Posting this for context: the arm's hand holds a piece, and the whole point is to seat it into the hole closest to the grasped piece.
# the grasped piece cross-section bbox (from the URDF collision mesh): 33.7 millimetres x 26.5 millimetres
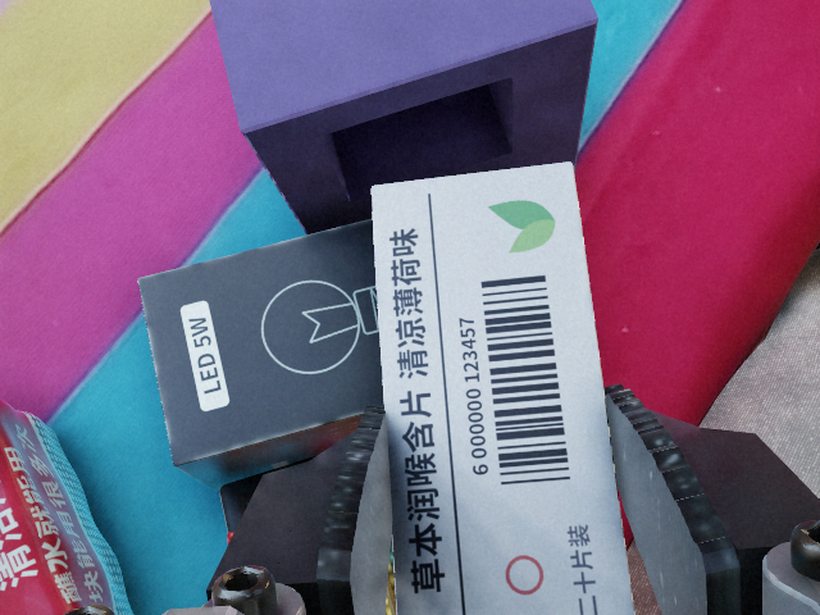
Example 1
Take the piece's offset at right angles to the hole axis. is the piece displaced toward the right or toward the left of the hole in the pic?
toward the right
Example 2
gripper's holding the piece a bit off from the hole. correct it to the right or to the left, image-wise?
to the left
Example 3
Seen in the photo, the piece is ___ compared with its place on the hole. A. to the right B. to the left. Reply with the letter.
A
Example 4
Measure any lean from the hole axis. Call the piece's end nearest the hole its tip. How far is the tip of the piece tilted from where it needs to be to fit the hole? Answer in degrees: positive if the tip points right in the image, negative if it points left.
+12°
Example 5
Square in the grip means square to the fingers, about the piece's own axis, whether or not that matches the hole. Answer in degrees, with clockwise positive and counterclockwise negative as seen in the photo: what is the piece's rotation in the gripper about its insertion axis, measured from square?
-2°
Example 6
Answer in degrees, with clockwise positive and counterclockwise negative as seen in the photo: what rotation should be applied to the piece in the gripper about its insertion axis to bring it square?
+2°
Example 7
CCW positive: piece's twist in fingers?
+2°
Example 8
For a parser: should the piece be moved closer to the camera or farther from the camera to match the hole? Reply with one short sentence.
It should be moved farther from the camera.
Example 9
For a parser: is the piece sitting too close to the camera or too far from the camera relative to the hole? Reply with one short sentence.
It is too close to the camera.
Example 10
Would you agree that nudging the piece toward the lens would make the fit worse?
Yes
